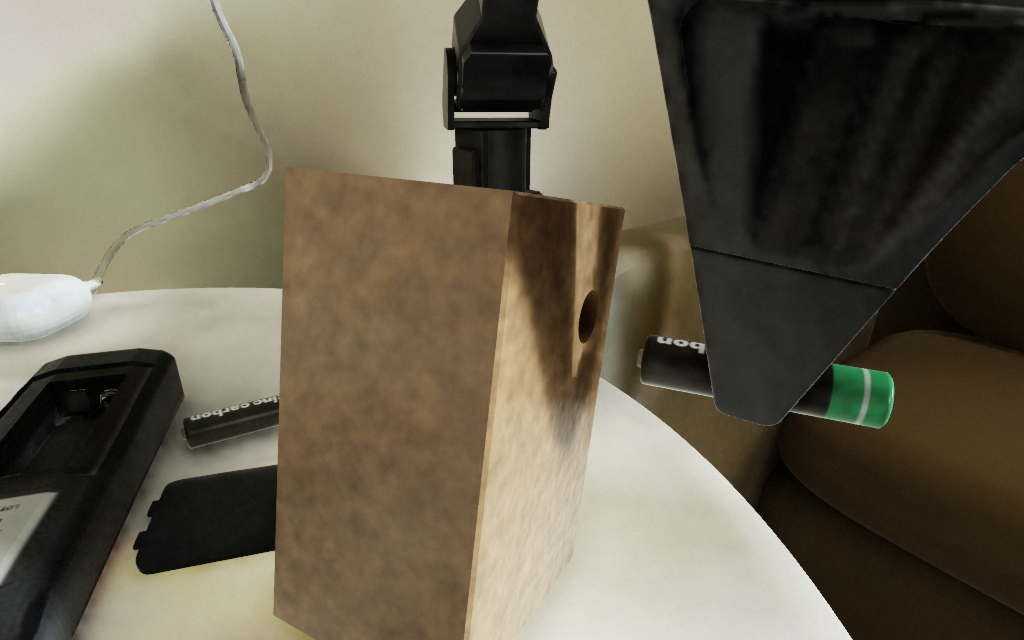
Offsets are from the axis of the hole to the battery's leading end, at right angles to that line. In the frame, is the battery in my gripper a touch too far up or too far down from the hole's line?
down
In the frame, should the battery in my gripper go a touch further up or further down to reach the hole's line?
up
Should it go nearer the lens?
Yes
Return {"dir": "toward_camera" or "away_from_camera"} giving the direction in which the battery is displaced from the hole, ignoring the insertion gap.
{"dir": "away_from_camera"}
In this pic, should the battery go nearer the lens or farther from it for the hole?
Nearer
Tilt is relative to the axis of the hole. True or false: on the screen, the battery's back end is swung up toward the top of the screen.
True
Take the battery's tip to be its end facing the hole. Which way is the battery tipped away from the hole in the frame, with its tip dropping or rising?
dropping
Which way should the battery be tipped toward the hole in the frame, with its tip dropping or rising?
rising
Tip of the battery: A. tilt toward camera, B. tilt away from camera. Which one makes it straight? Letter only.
B
